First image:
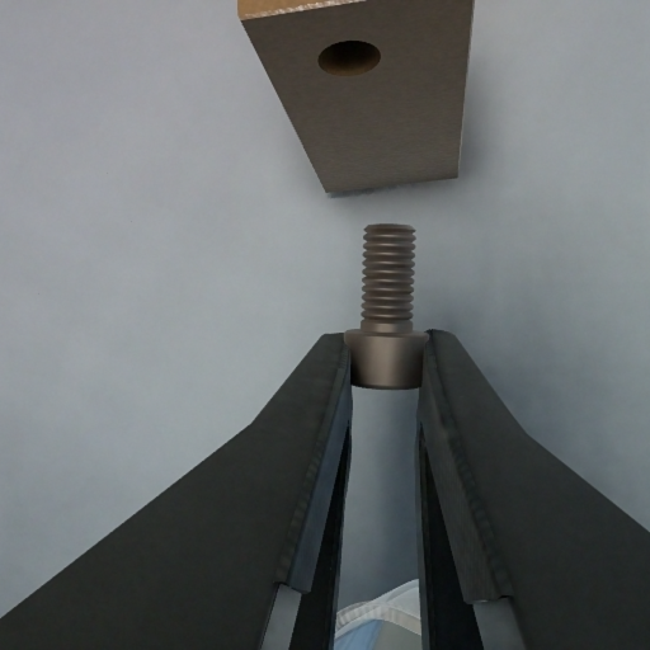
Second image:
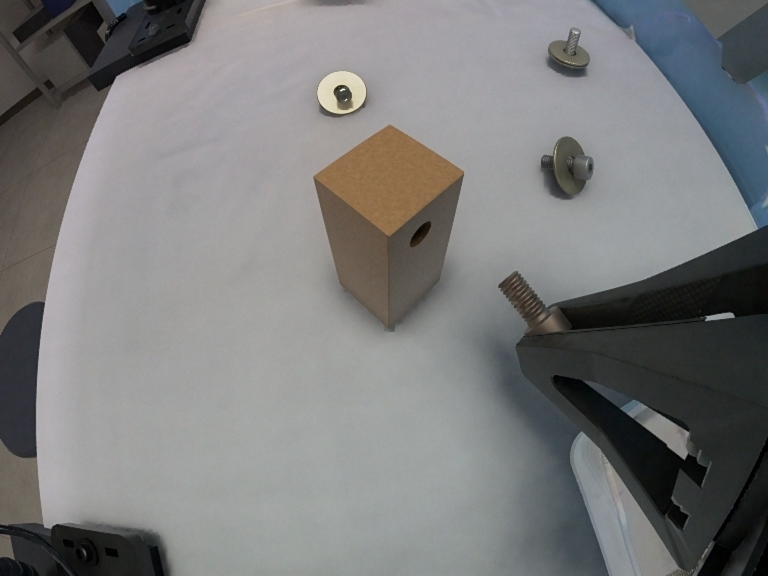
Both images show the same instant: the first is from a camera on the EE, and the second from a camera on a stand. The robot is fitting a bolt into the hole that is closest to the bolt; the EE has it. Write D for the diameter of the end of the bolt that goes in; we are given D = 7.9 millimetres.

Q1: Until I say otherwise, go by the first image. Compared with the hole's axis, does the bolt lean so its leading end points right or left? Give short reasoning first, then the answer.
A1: Leading end at [389, 225]
20 mm back along its center line: [385, 357]
If it were straight, that would be at [399, 358]
The difference has a component of 12.8 px left
At about 6.73 px/mm, that's 12.8 / 6.73 = 1.9 mm
Its rear end leans asin(1.9 / 20) = 5° that way, so its leading end points right
Answer: Right

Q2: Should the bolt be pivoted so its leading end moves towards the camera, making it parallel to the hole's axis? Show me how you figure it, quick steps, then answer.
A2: If it were straight, the bolt would be seen about 73° from end-on
It's seen about 85° from end-on
Its rear end leans 85 - 73 = 12° away from the camera, so its leading end points towards the camera
Answer: No

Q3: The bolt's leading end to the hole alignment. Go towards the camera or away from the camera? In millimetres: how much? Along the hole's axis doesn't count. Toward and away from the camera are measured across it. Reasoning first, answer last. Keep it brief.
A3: The first image: leading end at [389, 225], hole at [349, 59]
The second image: leading end at [506, 277], hole at [420, 234]
Let g be the gap along the axis, d the offset away from the first image's camera, and s the offset to the right in the first image
s ≈ 4.6 mm
In the first image it looks 23.6 mm out along the axis: 0.86 g + 0.52 d - 0.01 s = 23.6
In the second image it looks -6.0 mm across the axis (down is positive): 0.55 d - 0.84 s = -6.0
Solving: g = 29.8 mm, d = -3.9 mm
Answer: Away, 3.9 mm
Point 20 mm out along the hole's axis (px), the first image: [356, 175]
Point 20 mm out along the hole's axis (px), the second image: [469, 273]
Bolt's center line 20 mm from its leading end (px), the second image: [547, 329]
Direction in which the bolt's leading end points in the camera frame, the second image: [-0.62, -0.77, 0.16]
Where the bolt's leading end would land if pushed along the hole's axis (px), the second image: [431, 219]
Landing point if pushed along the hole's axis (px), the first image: [377, 42]
